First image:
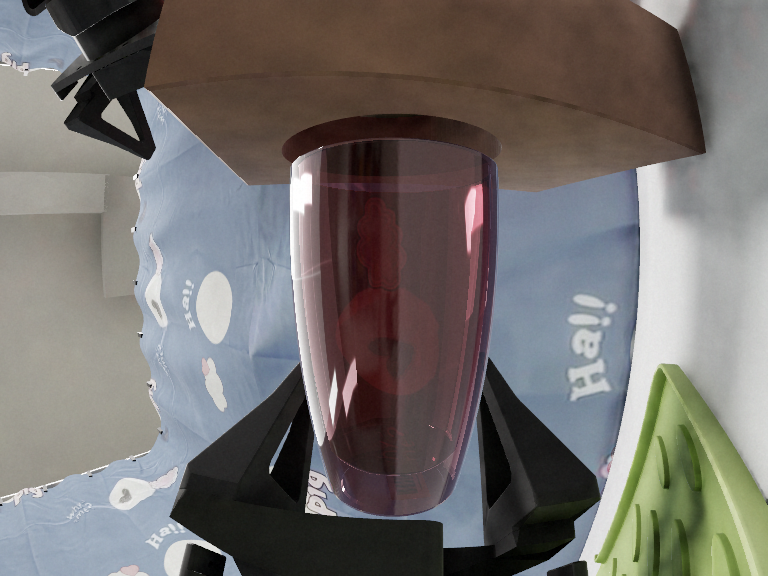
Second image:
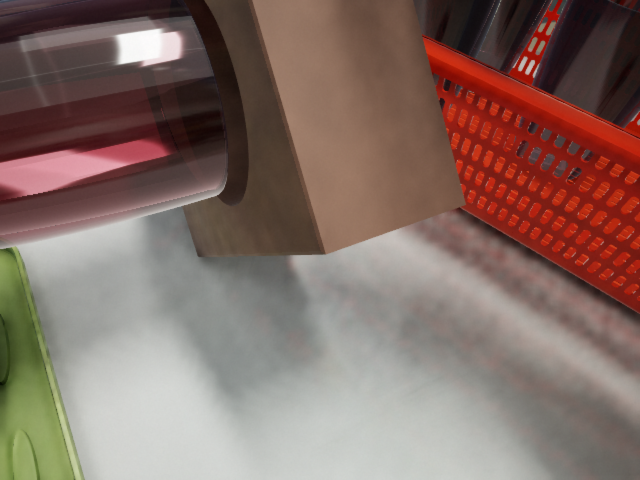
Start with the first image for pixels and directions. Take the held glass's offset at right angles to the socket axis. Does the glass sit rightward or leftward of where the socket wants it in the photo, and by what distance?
Rightward, 0.7 mm
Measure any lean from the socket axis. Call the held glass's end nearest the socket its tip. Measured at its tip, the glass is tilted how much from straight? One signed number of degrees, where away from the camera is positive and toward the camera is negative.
+2.3°
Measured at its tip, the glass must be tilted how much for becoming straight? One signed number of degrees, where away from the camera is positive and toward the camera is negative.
-2.3°
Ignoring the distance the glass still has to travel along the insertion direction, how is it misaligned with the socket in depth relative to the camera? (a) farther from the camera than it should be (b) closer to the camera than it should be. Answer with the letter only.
a
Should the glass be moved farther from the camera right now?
No
